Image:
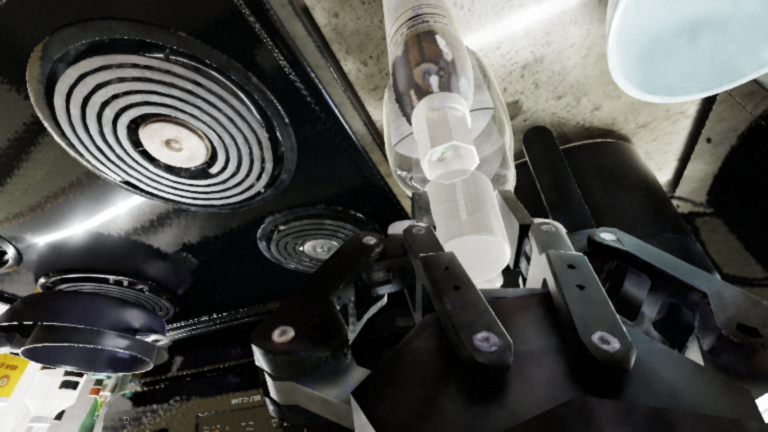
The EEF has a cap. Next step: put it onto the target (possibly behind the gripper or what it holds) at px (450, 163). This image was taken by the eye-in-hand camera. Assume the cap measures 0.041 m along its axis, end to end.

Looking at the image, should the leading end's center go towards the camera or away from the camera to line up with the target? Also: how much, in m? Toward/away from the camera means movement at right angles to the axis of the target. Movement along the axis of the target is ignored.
0.0095 m towards

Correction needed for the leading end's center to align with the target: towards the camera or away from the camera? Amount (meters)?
0.0095 m towards

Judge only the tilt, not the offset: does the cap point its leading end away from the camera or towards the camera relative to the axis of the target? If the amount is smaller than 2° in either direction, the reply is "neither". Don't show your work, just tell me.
Away
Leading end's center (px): (457, 197)
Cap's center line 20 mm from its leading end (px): (463, 225)
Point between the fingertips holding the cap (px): (458, 208)
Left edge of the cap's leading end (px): (422, 205)
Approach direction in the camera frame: [-0.05, -0.80, 0.60]
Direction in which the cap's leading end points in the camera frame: [0.01, -0.70, 0.72]
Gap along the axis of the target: 0.0148 m
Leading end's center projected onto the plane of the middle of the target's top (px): (452, 176)
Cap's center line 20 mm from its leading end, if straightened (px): (464, 229)
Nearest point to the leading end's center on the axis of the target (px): (455, 185)
